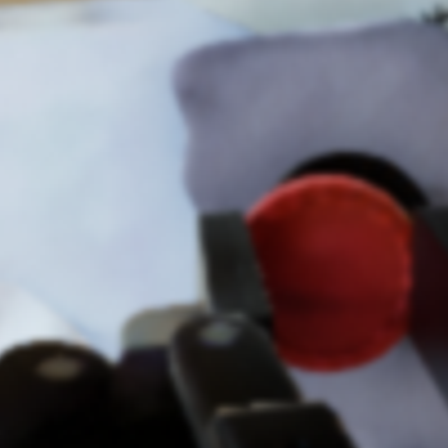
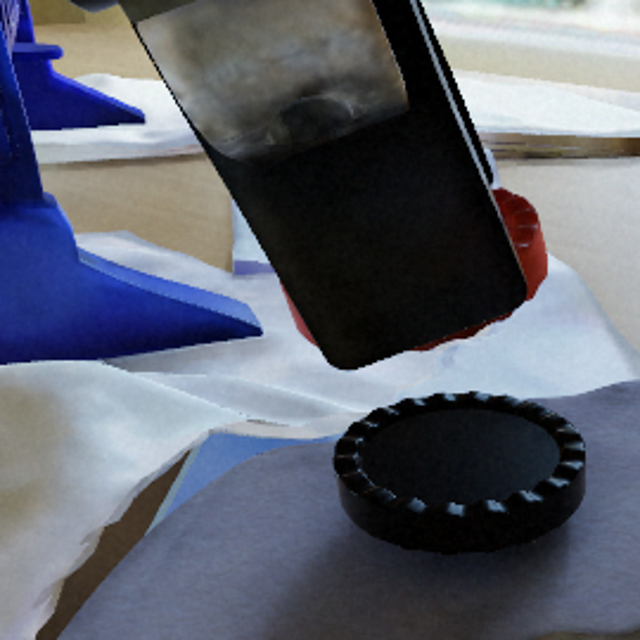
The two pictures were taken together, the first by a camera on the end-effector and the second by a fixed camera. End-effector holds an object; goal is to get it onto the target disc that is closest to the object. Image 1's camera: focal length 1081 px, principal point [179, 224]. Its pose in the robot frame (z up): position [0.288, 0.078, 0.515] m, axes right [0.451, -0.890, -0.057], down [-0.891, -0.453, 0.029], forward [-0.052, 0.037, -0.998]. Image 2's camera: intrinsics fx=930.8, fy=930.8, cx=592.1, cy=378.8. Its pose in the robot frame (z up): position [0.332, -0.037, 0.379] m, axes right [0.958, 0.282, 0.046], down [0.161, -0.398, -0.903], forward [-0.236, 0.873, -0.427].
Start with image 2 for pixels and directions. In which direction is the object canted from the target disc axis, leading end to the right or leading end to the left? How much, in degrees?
Right, 11.8°
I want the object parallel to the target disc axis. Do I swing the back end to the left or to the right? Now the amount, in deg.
Right, 11.8°
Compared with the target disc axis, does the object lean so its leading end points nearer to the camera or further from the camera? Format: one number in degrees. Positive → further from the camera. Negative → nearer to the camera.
7.3
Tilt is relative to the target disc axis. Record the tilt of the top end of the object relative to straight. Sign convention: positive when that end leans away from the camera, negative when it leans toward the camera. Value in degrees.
-7.3°
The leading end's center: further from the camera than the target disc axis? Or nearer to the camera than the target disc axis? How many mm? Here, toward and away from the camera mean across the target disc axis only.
Further, 5 mm
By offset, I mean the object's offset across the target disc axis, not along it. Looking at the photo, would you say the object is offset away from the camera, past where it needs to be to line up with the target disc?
Yes
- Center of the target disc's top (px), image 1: [348, 239]
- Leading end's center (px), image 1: [325, 268]
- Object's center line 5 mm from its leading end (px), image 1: [331, 277]
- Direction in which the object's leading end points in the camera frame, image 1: [-0.06, -0.24, 0.97]
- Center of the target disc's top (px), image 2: [461, 444]
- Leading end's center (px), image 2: [423, 286]
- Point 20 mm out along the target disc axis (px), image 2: [458, 293]
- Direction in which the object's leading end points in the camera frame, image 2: [0.14, 0.82, 0.56]
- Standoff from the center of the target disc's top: 19 mm
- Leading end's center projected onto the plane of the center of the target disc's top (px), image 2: [428, 424]
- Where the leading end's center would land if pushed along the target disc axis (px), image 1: [317, 261]
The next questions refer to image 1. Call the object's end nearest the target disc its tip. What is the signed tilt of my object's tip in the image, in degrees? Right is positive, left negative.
-6.8°
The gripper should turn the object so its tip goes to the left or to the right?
So the tip goes to the right.
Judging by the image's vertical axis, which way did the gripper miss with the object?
Down
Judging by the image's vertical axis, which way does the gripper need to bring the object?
Up
